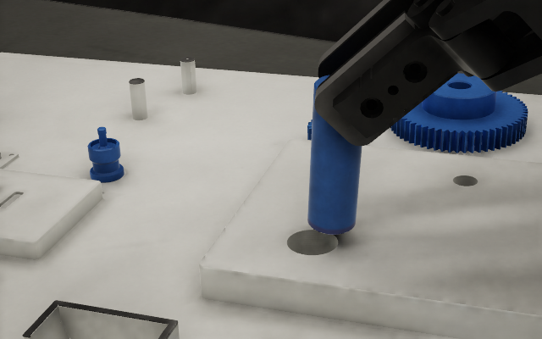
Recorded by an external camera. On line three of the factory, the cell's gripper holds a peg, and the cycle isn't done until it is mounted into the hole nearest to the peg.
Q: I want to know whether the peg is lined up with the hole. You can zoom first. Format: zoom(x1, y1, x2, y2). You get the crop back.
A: zoom(240, 99, 480, 339)
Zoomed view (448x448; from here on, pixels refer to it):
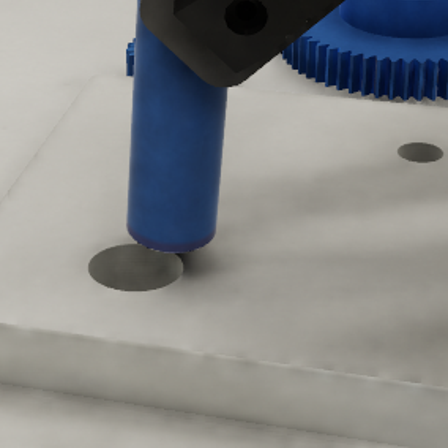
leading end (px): (171, 228)
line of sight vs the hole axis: 59.7°
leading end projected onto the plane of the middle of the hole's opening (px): (171, 260)
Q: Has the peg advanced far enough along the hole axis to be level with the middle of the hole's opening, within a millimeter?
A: no
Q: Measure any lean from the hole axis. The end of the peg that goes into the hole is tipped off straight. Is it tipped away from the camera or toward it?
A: away
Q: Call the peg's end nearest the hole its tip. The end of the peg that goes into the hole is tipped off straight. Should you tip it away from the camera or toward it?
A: toward
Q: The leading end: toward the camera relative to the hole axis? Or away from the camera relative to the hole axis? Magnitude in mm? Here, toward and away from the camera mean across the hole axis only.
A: away, 2.1 mm
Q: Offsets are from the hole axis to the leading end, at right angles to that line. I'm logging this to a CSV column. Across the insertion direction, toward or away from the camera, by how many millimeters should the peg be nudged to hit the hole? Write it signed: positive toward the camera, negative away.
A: 2.1
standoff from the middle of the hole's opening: 6.5 mm
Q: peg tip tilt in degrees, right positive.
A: -3.0
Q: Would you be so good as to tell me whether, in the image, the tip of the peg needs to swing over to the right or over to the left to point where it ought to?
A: It needs to swing 3.0° over to the right.
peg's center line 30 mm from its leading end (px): (180, 81)
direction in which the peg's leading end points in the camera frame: [-0.02, 0.86, 0.52]
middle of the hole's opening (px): (135, 266)
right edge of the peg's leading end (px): (216, 230)
